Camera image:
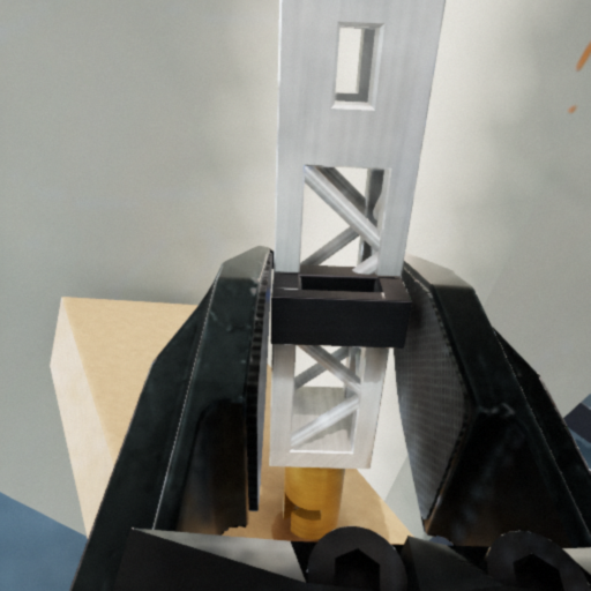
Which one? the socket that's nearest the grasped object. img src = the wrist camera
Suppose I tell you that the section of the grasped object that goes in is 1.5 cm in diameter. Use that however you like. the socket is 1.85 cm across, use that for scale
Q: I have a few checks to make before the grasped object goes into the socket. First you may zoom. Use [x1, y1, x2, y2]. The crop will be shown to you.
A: [210, 331, 470, 591]
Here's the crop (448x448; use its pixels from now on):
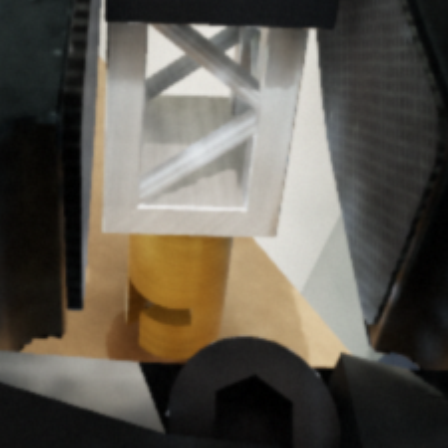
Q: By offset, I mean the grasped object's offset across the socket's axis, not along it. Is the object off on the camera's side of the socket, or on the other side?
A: the other side
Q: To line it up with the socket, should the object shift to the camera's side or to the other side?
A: the camera's side
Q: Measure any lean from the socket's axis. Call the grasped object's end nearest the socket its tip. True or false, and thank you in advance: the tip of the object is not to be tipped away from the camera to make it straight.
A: True
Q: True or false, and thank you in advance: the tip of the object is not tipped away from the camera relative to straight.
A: False
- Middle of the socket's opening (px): (163,353)
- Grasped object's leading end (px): (173,318)
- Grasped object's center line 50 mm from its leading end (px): (195,55)
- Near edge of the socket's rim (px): (144,397)
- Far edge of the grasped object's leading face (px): (187,280)
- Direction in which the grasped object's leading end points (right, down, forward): [-0.04, 0.88, 0.48]
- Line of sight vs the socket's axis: 47°
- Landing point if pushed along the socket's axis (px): (163,342)
